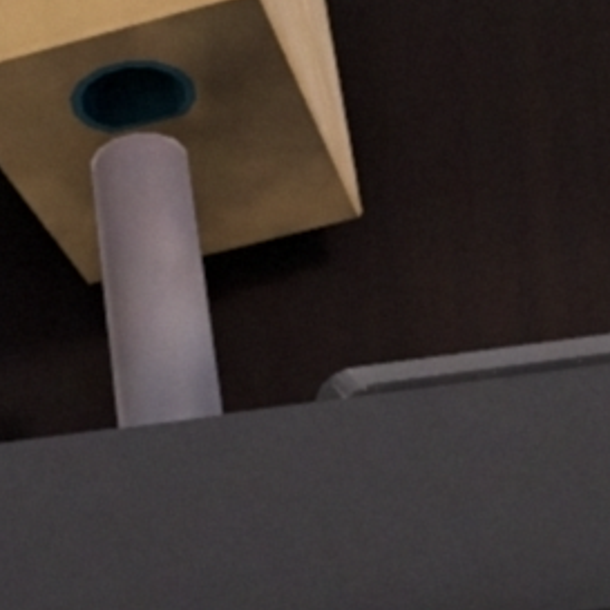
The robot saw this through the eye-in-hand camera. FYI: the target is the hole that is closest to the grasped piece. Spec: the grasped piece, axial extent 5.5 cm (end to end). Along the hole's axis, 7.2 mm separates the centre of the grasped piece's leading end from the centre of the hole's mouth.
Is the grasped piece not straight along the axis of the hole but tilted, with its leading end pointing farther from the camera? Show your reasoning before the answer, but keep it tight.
If it were straight, the grasped piece would be seen about 58° from end-on
It's seen about 54° from end-on
Its rear end leans 58 - 54 = 4° closer to the camera, so its leading end points farther from the camera
Answer: Yes

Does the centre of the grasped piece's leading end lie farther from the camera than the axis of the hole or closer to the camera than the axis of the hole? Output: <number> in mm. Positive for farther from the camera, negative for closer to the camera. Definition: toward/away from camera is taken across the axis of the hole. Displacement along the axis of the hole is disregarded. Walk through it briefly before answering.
Leading end at (139, 162), hole at (133, 98)
Gap along the axis ≈ 7.2 mm
Pushed straight in, it lands at (130, 87)
Its miss has a component of 11.6 px closer to the camera
Scale that way ≈ 7.09 px/mm
Offset = 11.6 / 7.09 = 1.6 mm
Answer: -1.6
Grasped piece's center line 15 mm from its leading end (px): (159, 324)
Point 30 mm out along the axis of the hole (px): (173, 432)
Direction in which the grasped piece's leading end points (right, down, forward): [-0.12, -0.87, 0.48]
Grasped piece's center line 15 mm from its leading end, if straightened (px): (159, 329)
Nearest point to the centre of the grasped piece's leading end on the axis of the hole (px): (142, 173)
